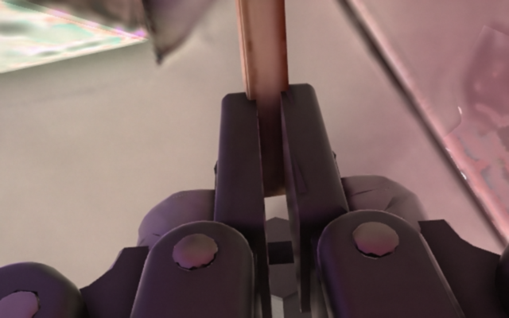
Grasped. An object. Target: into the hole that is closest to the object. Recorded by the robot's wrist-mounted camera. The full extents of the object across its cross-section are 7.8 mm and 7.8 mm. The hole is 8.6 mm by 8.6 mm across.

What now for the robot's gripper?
Twist the object 7 deg clockwise, as seen from its rear end. Move the object 0.6 cm to the far side. Then guide it straight in.
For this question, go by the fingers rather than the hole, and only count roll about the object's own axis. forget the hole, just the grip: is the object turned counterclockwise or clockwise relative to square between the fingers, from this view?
counterclockwise
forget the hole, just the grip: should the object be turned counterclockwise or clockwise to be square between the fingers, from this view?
clockwise
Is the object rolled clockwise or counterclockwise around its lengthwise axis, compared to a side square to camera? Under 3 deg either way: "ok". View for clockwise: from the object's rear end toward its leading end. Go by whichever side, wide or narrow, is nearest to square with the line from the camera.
counterclockwise
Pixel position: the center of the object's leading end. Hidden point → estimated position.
[272, 187]
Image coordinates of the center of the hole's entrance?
[278, 252]
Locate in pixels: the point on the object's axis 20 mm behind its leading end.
[266, 99]
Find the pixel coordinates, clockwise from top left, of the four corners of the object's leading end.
[252, 181], [287, 176], [294, 194], [257, 200]
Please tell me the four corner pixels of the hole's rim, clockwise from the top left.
[260, 243], [294, 240], [297, 262], [261, 265]
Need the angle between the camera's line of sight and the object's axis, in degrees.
58 deg
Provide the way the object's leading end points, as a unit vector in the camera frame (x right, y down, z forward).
[0.08, 0.88, 0.47]
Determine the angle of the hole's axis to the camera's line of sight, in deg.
51 deg
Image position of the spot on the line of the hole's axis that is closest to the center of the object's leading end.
[272, 174]
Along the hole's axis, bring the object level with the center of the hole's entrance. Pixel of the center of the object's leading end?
[279, 268]
